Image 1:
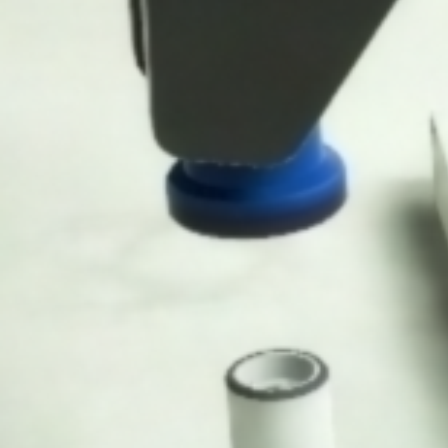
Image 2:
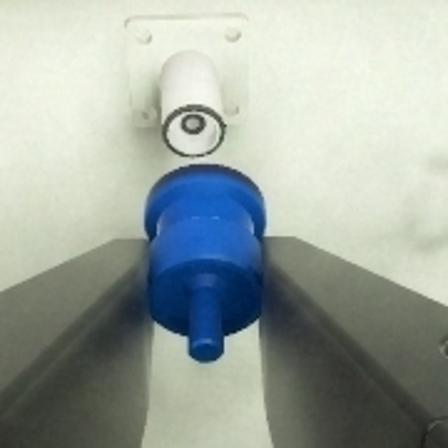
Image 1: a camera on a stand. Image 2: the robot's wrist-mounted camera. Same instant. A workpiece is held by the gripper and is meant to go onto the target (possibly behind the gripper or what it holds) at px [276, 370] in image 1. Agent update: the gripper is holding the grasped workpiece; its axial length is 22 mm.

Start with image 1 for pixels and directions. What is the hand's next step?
Tilt the workpiece's rear end 3° towards the camera, pivoting on its leading end. Move the workpiece 1 mm away from the camera. Then push it straight on.
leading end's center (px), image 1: x=258, y=206
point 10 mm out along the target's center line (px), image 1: x=267, y=259
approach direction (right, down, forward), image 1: [0.03, 0.89, 0.46]
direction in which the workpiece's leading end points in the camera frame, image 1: [0.05, 0.91, 0.41]
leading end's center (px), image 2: x=205, y=208
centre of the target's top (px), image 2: x=193, y=133
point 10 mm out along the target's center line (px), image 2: x=197, y=180
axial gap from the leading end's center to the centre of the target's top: 15 mm
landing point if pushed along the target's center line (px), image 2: x=198, y=136
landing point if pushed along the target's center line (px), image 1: x=271, y=374
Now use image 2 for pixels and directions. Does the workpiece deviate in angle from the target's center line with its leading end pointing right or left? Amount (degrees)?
right, 3°
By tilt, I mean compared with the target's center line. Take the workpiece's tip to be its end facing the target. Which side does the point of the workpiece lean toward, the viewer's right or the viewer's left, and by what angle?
The viewer's right, 3°
